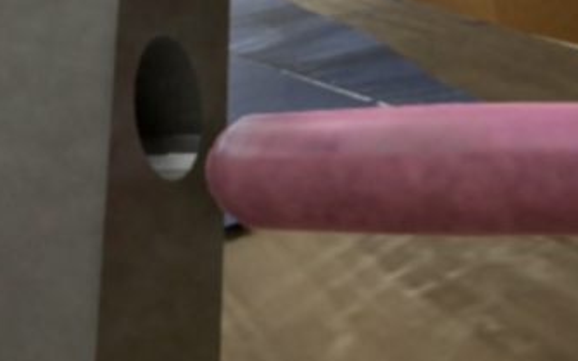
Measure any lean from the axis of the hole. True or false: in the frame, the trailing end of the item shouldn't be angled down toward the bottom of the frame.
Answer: True

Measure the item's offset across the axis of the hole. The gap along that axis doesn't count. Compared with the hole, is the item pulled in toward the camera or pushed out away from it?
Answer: Pulled in

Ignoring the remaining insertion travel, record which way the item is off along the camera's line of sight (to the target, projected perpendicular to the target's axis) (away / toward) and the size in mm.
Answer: Toward, 1.7 mm

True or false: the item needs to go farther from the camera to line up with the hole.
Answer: True

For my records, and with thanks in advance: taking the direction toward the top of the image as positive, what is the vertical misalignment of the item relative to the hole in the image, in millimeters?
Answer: -6.4 mm

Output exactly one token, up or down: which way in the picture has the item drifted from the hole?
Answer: down
